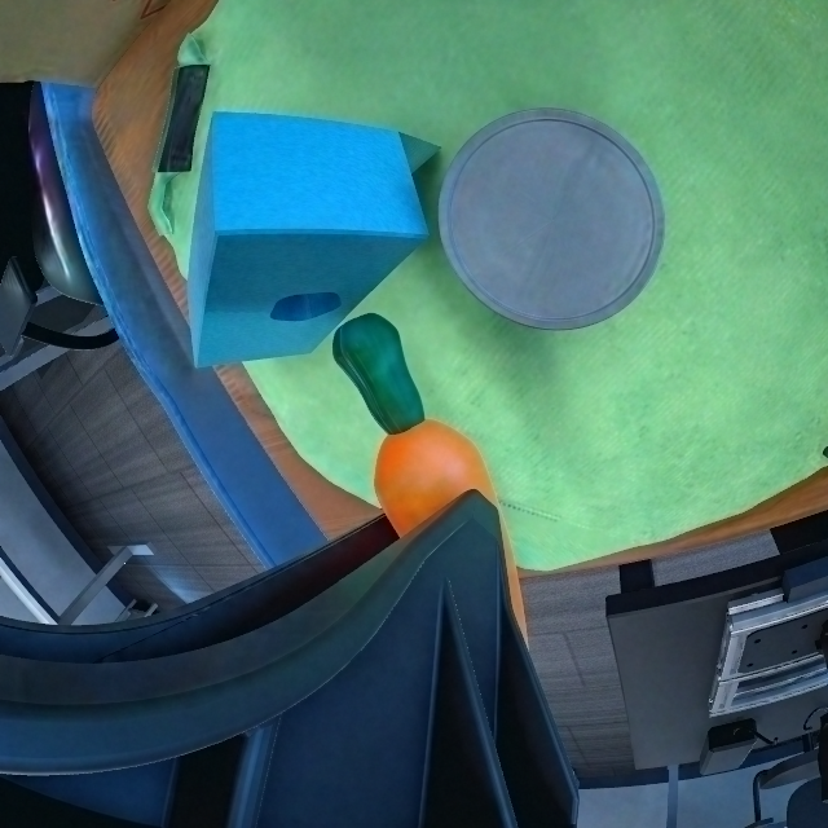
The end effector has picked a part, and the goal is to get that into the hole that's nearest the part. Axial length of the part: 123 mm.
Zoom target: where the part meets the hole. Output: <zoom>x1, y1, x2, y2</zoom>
<zoom>110, 160, 560, 610</zoom>
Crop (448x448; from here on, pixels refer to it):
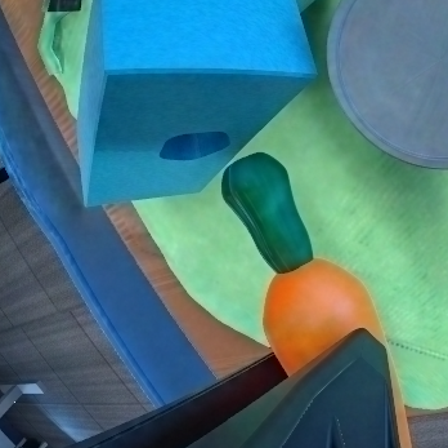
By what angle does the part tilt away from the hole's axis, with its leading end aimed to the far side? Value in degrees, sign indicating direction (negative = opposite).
-9
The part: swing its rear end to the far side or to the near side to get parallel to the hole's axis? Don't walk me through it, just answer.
Near side
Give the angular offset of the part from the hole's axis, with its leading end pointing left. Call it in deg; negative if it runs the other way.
13
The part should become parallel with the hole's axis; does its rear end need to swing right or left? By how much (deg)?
13° left
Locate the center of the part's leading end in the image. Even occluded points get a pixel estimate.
[242, 158]
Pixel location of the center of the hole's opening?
[194, 146]
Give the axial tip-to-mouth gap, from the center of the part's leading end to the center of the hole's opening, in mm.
5.7
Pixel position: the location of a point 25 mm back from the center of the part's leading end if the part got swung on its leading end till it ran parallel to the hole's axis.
[264, 255]
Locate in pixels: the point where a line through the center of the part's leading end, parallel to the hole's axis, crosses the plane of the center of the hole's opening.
[238, 138]
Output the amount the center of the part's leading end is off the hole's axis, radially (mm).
11.4
